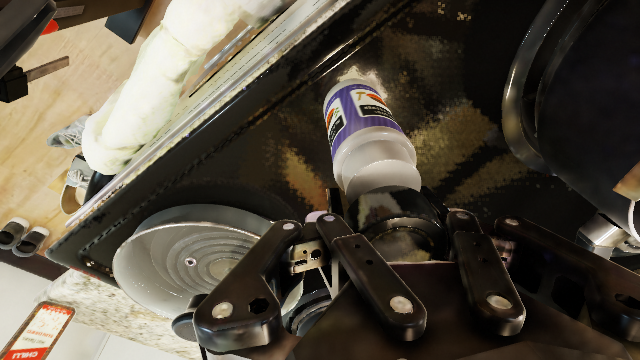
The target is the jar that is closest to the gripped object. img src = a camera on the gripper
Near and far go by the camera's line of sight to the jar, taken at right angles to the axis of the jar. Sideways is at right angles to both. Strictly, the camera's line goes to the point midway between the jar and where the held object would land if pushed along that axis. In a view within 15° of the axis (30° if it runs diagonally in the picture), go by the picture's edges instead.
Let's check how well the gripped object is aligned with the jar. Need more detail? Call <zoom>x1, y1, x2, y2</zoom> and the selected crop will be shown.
<zoom>290, 110, 480, 300</zoom>
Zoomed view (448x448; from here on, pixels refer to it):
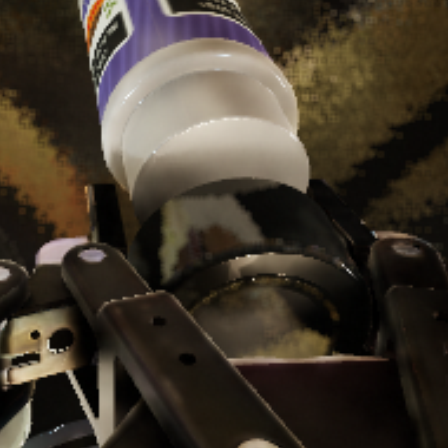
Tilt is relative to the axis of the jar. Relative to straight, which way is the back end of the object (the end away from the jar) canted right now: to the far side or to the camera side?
Camera side
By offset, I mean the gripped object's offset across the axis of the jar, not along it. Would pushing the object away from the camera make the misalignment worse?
Yes
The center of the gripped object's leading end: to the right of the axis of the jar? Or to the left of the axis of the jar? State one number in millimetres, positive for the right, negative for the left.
-3.4
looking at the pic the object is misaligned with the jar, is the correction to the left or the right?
to the right
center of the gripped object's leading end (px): (229, 263)
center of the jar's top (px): (220, 191)
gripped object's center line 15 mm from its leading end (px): (246, 313)
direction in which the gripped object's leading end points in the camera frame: [-0.02, -0.53, 0.85]
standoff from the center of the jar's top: 10.1 mm
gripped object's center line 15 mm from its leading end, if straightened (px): (248, 318)
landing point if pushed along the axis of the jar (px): (218, 230)
